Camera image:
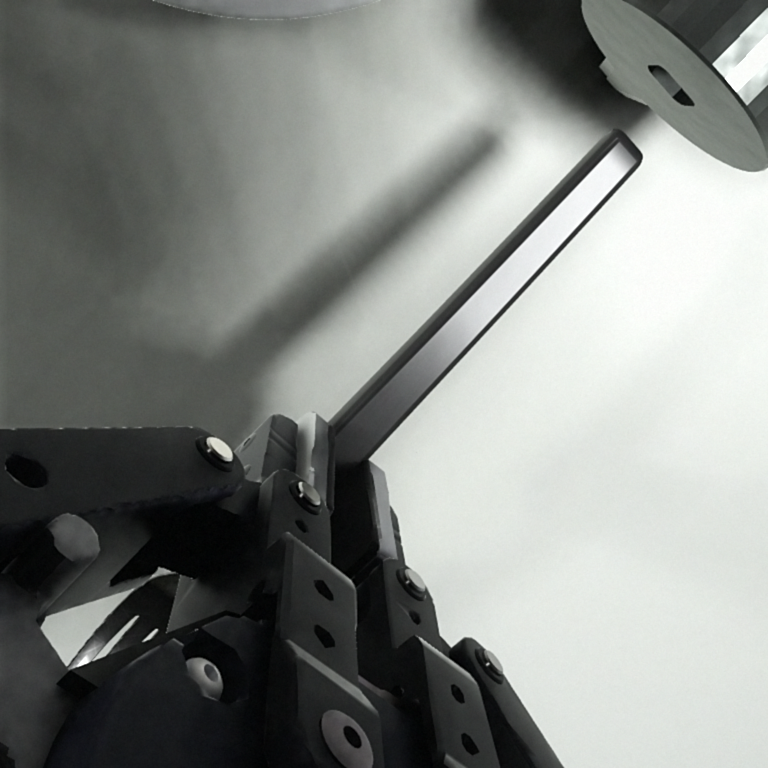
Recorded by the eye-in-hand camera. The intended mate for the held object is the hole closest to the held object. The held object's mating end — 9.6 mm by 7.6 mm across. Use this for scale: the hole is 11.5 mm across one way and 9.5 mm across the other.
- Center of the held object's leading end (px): (630,141)
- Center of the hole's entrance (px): (670,85)
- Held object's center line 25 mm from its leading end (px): (545,231)
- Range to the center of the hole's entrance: 19.3 cm
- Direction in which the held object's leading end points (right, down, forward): [0.68, -0.72, -0.09]
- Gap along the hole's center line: 13 mm
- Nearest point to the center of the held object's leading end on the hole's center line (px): (622,135)
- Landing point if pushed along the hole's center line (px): (678,91)
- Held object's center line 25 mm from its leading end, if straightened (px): (543,231)
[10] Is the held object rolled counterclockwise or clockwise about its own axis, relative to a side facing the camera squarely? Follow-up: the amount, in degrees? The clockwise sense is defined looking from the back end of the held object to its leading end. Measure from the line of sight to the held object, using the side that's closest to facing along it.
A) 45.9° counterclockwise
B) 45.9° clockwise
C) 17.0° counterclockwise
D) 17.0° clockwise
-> D
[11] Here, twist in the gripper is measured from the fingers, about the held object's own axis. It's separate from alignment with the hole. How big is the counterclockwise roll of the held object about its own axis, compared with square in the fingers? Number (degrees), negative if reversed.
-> 2.6
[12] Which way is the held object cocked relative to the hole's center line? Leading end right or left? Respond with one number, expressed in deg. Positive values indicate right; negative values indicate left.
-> -0.7
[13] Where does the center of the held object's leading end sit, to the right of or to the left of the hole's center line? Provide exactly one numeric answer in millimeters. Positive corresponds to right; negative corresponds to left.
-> 2
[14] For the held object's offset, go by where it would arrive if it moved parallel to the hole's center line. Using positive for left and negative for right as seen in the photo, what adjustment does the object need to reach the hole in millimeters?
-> +2 mm
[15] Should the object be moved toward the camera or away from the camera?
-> away from the camera
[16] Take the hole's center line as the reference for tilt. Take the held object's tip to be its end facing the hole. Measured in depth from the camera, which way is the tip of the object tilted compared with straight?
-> Away from the camera
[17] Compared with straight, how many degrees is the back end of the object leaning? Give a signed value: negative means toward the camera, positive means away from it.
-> -6.1°
